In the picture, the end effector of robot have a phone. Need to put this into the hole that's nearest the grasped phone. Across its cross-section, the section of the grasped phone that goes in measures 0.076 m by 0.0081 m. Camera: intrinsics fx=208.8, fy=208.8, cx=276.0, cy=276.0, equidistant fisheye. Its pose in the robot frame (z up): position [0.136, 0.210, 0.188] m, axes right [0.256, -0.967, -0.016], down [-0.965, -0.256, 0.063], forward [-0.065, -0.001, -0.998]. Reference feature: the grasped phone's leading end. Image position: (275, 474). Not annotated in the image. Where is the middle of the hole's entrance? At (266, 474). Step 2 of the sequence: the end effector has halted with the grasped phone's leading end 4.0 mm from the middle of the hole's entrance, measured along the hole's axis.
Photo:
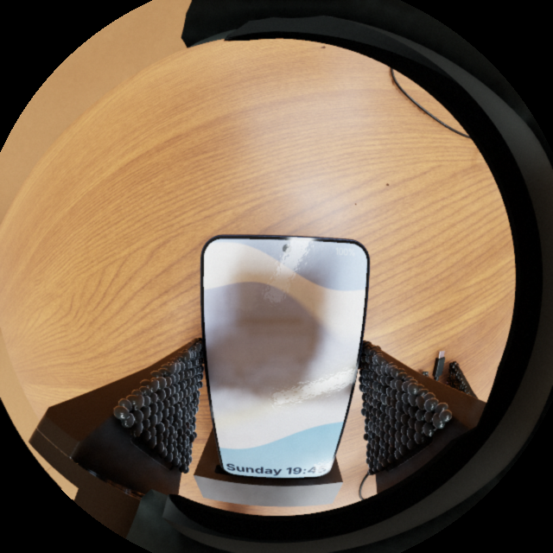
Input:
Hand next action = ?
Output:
Shift the phone 6.6 mm left and 2.1 mm farther from the camera. Then guide it straight in.

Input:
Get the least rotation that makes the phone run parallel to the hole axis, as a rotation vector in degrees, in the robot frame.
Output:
[0, 0, 0]

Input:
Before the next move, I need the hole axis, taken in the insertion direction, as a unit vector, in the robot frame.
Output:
[-0.97, -0.22, 0.00]

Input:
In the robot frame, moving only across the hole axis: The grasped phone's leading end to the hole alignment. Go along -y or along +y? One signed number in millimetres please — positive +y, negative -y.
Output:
6.4

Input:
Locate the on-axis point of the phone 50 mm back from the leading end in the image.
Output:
(278, 433)

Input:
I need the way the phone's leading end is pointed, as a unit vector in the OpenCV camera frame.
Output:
[-0.03, 1.00, 0.07]

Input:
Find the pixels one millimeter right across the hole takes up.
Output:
1.4

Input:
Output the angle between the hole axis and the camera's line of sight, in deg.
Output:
32°

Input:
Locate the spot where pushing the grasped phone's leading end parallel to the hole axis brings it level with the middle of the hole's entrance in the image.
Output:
(275, 477)

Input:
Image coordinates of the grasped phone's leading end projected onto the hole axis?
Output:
(266, 472)
